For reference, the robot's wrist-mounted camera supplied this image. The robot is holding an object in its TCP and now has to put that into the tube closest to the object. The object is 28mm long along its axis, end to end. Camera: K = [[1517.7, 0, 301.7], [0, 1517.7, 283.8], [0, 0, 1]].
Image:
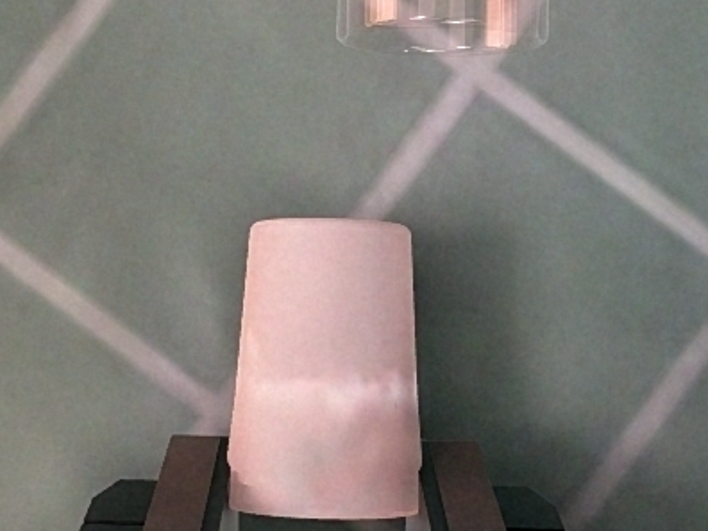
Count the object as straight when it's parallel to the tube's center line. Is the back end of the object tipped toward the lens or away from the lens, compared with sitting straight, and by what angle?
Toward the lens, 3.9°

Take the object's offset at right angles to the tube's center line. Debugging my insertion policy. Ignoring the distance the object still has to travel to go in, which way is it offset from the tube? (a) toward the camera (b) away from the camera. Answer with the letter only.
b

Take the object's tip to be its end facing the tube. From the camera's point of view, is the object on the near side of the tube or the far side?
The far side.

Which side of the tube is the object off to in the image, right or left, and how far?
Left, 10.3 mm
